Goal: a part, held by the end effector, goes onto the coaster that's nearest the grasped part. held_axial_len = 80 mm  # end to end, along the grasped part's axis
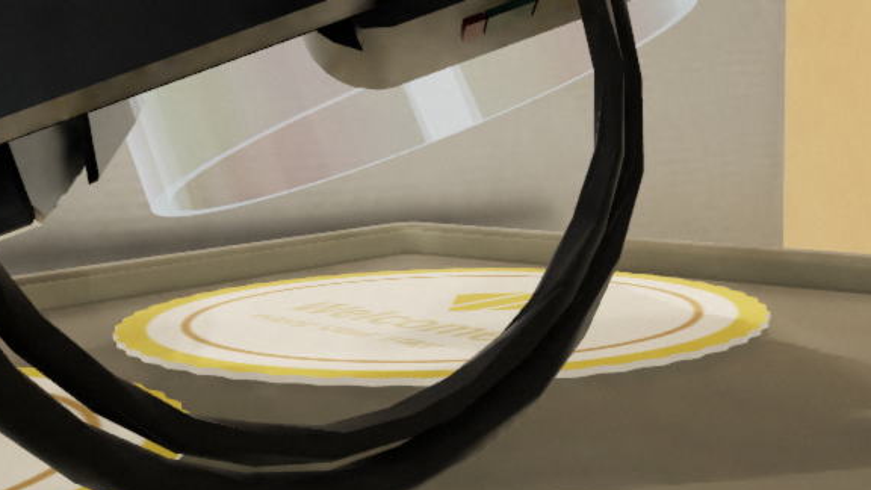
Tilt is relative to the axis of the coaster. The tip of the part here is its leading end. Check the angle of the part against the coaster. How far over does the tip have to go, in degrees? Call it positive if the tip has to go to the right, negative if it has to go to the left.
-20°
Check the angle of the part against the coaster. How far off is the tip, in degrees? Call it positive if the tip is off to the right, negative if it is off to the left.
+20°
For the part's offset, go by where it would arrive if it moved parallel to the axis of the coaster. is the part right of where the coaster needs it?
no
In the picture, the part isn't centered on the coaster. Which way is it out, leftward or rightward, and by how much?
Leftward, 1.3 mm
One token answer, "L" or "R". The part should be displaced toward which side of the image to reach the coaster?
R
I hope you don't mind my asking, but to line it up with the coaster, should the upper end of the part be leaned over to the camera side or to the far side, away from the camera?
Camera side
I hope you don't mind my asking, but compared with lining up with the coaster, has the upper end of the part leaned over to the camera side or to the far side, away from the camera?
Far side
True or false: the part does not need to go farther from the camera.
True
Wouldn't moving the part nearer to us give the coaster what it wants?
Yes
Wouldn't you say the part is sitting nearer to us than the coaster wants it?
No
